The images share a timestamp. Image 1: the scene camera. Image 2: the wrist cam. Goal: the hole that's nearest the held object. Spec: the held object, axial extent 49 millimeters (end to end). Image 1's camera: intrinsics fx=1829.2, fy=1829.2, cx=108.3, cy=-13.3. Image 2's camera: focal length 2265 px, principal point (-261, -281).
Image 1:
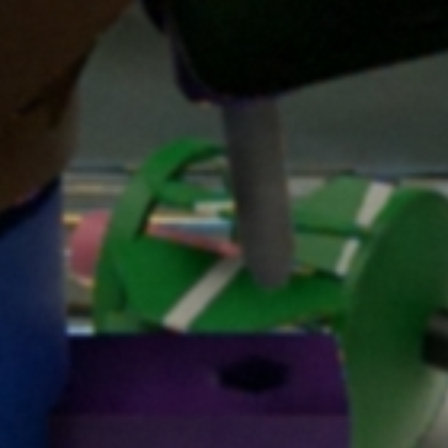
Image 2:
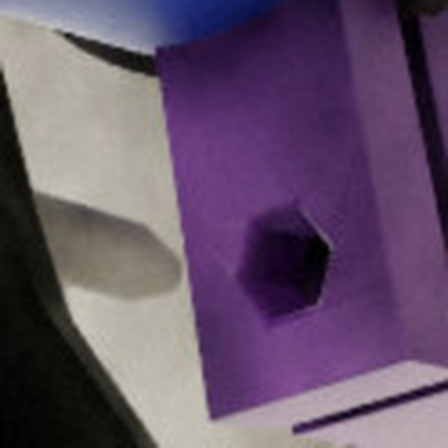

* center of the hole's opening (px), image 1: (251, 371)
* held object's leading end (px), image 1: (272, 283)
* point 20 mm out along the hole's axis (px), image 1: (251, 199)
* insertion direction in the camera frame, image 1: [0.02, 0.97, 0.26]
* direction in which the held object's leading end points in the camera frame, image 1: [0.14, 0.93, 0.34]
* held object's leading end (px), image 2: (171, 274)
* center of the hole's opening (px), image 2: (282, 262)
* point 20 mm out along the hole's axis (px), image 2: (99, 220)
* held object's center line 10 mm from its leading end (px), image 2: (66, 242)
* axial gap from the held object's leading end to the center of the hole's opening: 11 mm
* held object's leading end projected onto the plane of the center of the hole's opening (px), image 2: (270, 296)
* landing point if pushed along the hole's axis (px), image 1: (272, 378)

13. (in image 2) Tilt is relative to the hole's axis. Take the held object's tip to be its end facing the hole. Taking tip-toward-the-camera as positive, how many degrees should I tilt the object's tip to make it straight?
-8 degrees

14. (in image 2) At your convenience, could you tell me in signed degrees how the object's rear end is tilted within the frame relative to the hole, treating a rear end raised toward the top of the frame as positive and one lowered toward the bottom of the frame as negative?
+4°

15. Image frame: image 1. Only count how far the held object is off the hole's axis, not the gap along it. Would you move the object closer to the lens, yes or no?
No
